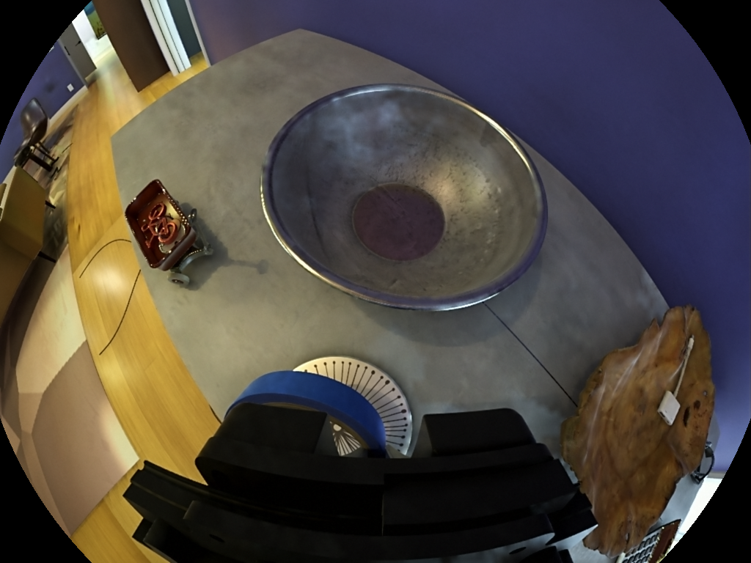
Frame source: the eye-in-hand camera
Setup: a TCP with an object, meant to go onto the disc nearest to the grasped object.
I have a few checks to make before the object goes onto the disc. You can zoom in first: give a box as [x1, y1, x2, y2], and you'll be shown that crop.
[170, 233, 500, 563]
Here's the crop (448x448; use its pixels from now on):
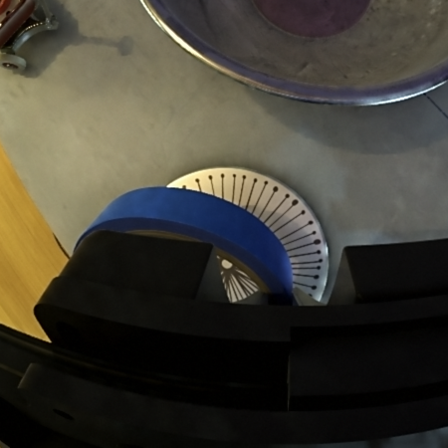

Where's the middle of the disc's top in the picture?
x=227, y=263

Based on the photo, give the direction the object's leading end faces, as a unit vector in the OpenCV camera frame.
[0.02, -0.15, 0.99]

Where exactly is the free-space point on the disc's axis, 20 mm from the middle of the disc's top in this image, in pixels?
x=223, y=271

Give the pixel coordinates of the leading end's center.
x=187, y=276

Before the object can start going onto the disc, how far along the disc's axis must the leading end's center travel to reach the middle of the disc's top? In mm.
Hard to tell when looking along the axis: about 10 to 31 mm. A look from the side would help.

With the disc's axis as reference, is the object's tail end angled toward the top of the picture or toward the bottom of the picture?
Down

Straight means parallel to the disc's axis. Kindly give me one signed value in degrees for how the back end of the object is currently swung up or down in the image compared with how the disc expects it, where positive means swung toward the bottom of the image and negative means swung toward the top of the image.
+28°

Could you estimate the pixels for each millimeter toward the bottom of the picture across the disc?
1.8

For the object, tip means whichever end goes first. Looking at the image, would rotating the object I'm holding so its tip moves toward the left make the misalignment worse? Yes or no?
No

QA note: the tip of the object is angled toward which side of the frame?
Right

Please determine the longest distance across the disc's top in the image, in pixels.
199

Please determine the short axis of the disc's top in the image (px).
185

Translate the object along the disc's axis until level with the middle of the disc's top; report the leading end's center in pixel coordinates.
x=196, y=266

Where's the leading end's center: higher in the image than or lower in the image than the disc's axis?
Lower
